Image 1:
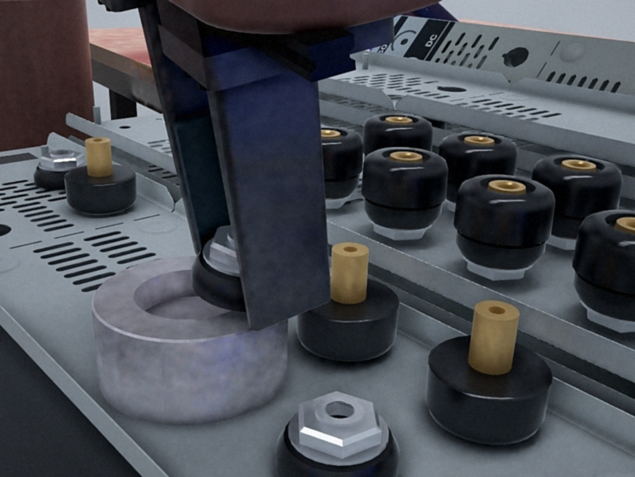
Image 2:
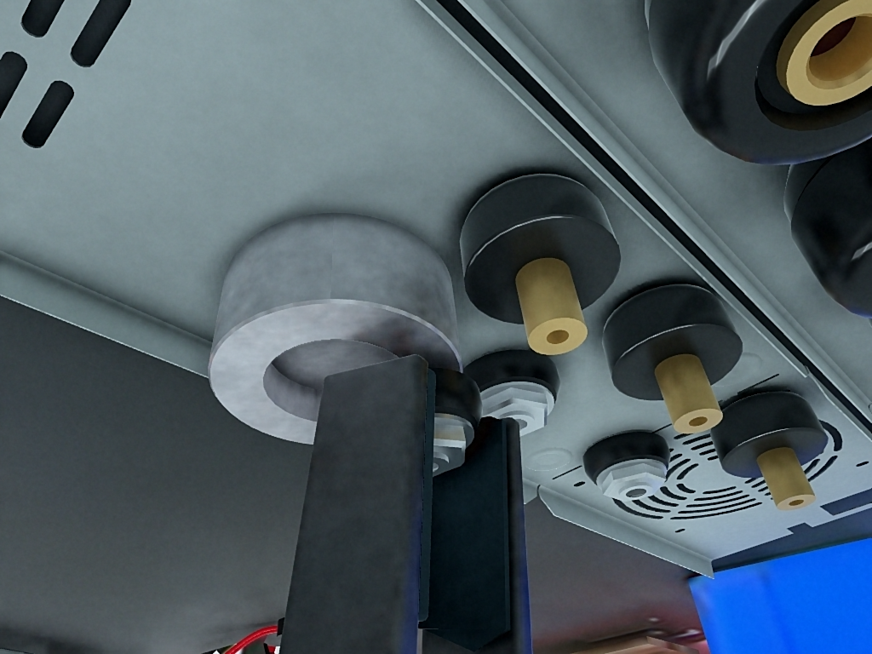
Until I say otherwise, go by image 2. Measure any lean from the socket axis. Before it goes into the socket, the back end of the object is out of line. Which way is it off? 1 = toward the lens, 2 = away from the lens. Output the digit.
2
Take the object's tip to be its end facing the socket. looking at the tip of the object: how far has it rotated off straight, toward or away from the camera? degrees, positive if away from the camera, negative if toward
-5°
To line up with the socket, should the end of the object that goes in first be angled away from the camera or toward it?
away
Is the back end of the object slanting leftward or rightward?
It slants rightward.
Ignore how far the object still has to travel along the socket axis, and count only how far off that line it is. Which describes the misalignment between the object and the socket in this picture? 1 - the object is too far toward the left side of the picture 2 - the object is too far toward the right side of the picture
2
